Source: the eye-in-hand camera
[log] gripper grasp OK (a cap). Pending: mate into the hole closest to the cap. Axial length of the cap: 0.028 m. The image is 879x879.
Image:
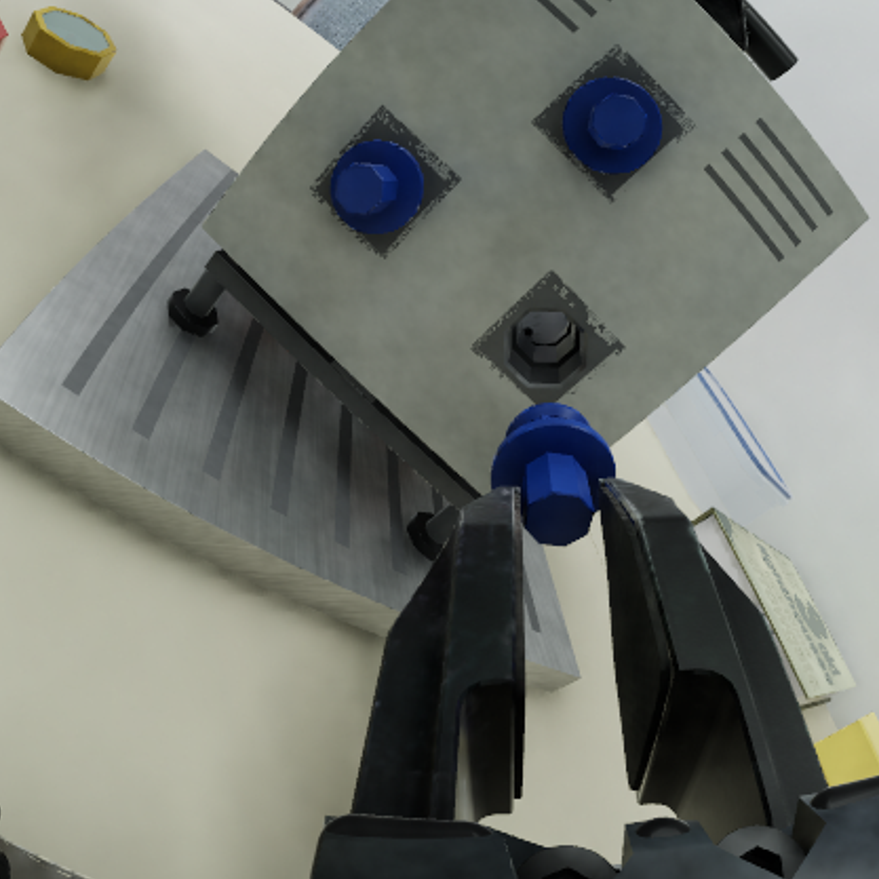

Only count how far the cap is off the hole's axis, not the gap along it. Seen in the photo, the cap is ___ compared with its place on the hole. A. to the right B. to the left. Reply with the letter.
A

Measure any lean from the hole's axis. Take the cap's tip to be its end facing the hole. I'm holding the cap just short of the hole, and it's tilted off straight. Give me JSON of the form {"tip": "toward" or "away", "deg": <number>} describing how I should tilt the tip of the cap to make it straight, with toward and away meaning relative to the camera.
{"tip": "away", "deg": 4}

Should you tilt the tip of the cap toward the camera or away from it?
away

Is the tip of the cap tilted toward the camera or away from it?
toward

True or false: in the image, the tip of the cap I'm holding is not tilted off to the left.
False

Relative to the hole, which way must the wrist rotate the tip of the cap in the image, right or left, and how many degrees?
Right, 4 degrees

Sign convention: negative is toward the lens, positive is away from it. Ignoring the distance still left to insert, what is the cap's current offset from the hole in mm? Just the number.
9.4

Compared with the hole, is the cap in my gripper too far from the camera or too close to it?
It's too far from the camera.

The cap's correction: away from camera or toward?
Toward the camera.
